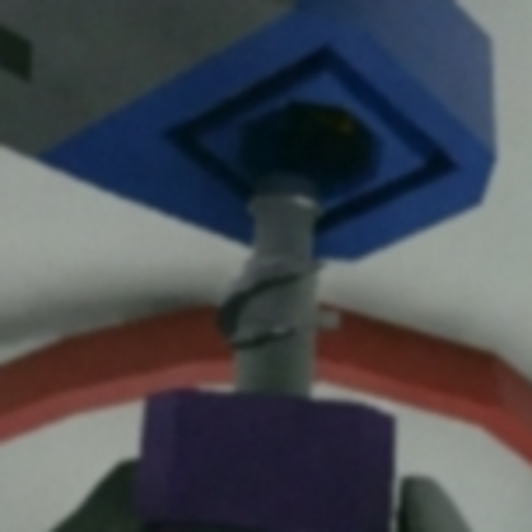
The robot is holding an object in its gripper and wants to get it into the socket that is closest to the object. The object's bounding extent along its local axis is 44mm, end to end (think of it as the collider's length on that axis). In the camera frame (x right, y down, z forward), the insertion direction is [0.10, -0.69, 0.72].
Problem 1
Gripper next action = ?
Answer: Swing the object's tail end 17° nearer to the camera, pivoting on its leading end. Shift the object 1.9 mm to the right and 2.5 mm nearer to the camera. Then guide it straight in.

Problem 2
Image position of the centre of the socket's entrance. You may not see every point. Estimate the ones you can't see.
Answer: (309, 152)

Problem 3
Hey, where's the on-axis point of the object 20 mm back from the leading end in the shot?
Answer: (272, 390)

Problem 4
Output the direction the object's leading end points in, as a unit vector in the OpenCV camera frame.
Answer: [0.08, -0.87, 0.48]

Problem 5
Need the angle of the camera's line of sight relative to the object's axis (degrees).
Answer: 67°

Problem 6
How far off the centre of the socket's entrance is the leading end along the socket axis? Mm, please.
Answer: 1.9 mm

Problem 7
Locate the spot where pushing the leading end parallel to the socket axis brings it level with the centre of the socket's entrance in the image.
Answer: (288, 167)
